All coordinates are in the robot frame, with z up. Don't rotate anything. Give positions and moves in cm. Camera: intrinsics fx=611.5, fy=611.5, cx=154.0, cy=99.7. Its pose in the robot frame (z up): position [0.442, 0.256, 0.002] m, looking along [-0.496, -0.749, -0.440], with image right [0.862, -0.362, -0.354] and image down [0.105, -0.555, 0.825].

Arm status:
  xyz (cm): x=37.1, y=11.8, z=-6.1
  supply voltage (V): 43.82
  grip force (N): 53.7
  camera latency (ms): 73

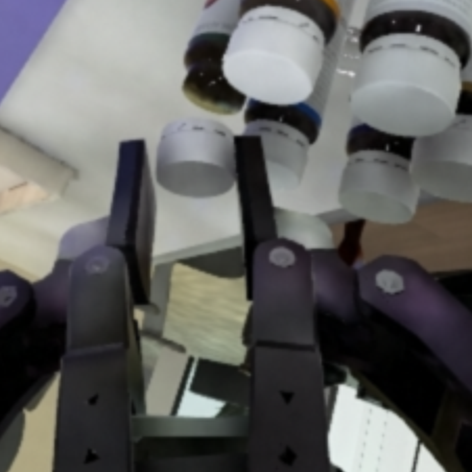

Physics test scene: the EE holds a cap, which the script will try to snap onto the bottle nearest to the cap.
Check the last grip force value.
53.7 N
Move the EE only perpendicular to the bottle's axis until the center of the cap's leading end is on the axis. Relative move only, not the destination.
x=0.1, y=0.3, z=0.0
